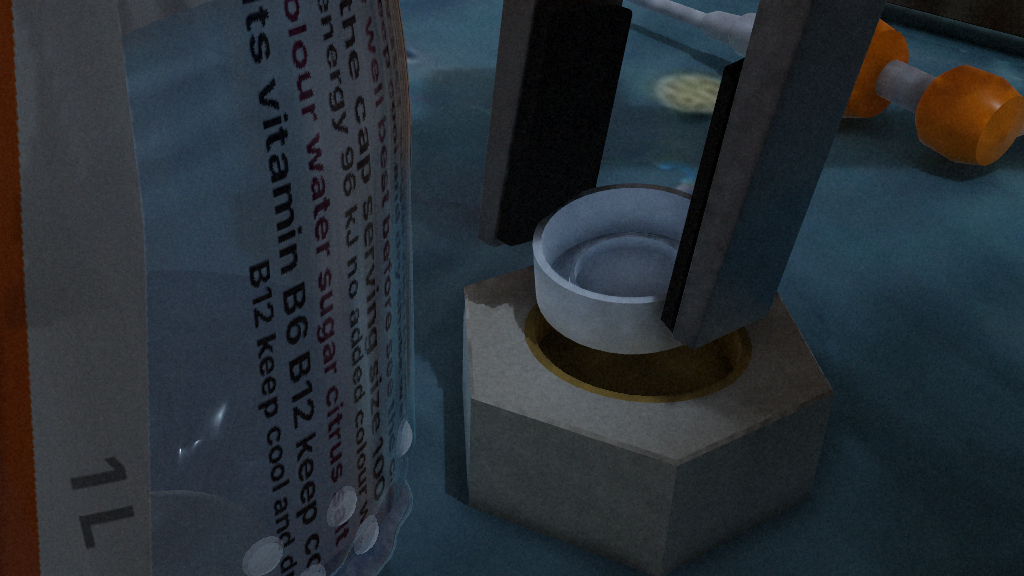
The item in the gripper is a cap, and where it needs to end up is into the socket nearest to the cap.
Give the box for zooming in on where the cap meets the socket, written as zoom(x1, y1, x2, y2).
zoom(460, 130, 810, 480)
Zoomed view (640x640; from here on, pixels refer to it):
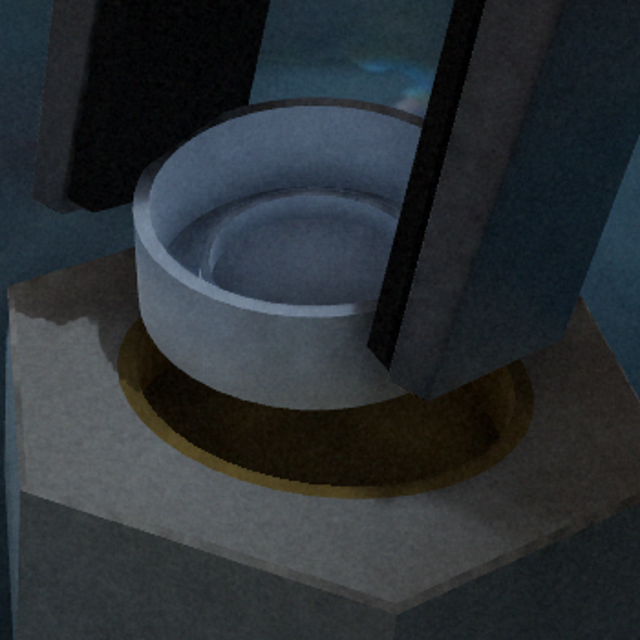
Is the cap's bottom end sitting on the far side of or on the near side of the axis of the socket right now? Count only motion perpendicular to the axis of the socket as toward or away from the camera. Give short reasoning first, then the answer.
Lower end at (313, 297), socket at (324, 373)
Gap along the axis ≈ 5.2 mm
Pushed straight in, it lands at (308, 342)
Its miss has a component of 28.2 px to the far side
Scale that way ≈ 5.45 px/mm
Offset = 28.2 / 5.45 = 5.2 mm
Final answer: far side
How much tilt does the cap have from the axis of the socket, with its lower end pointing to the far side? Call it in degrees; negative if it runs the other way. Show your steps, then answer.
Lower end at (313, 297)
10 mm back along its center line: (313, 216)
If it were straight, that would be at (323, 208)
The difference has a component of 8.2 px to the near side
At about 4.96 px/mm, that's 8.2 / 4.96 = 1.7 mm
Its upper end leans asin(1.7 / 10) = 10° that way, so its lower end points to the far side
Final answer: 10
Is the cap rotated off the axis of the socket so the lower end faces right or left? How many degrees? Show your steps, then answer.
Lower end at (313, 297)
10 mm back along its center line: (313, 216)
If it were straight, that would be at (323, 208)
The difference has a component of 8.5 px left
At about 10.58 px/mm, that's 8.5 / 10.58 = 0.8 mm
Its upper end leans asin(0.8 / 10) = 5° that way, so its lower end points right
Final answer: 5 degrees right
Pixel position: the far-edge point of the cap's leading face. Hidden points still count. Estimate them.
(323, 193)
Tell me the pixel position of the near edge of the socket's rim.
(312, 484)
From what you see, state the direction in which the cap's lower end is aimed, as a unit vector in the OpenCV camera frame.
[0.07, 0.77, 0.63]
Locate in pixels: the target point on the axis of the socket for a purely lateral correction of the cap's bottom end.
(329, 327)
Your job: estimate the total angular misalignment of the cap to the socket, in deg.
11
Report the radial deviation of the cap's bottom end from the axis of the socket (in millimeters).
5.5
